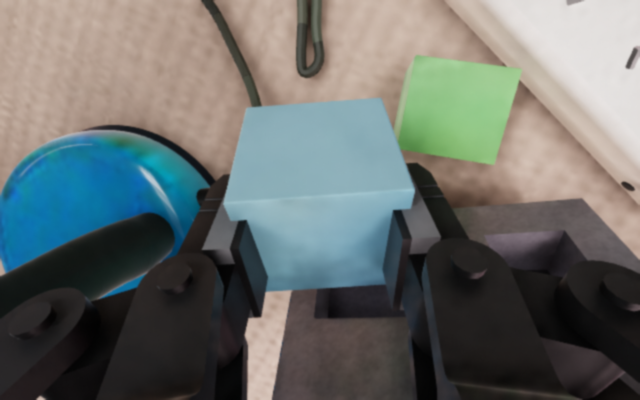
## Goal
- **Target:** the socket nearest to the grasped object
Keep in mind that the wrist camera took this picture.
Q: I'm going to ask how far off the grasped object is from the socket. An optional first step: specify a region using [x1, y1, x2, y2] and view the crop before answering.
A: [190, 60, 530, 400]
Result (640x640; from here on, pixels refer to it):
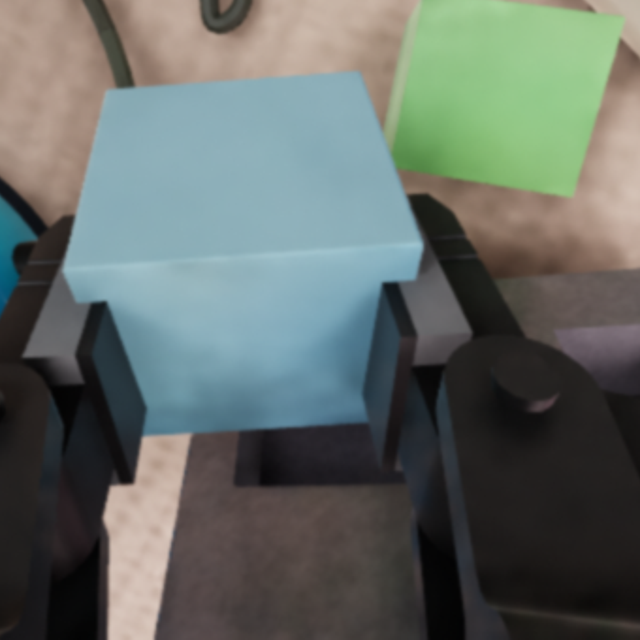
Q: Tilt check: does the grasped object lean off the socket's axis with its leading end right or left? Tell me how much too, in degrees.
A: 7° left
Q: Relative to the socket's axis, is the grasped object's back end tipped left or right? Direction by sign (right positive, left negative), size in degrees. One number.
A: 7
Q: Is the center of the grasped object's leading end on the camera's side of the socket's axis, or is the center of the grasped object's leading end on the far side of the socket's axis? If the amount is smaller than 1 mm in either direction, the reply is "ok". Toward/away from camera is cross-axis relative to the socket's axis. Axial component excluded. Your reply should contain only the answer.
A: Camera's side
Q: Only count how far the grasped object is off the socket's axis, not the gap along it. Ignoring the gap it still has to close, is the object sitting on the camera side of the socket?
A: Yes
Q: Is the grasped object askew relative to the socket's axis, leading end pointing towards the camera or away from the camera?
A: Away
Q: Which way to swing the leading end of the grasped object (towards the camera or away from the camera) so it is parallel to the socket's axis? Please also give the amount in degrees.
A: 10° towards
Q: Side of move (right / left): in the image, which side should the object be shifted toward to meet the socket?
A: Right
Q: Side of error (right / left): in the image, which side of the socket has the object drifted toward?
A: Left
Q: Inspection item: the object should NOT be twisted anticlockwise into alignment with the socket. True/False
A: True
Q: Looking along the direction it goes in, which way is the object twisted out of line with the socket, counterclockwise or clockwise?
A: It's twisted 6° counterclockwise out of line.
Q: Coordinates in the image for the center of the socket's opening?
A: [340, 394]
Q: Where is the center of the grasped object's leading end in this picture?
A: [253, 332]
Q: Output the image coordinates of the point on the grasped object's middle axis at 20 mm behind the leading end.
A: [247, 246]
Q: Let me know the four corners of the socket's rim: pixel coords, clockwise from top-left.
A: [249, 330], [428, 318], [467, 482], [232, 487]
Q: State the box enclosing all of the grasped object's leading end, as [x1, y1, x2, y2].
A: [136, 249, 383, 437]
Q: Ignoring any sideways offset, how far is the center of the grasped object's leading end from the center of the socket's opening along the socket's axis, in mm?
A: 22 mm
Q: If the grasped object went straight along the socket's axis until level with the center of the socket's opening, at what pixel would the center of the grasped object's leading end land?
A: [273, 413]
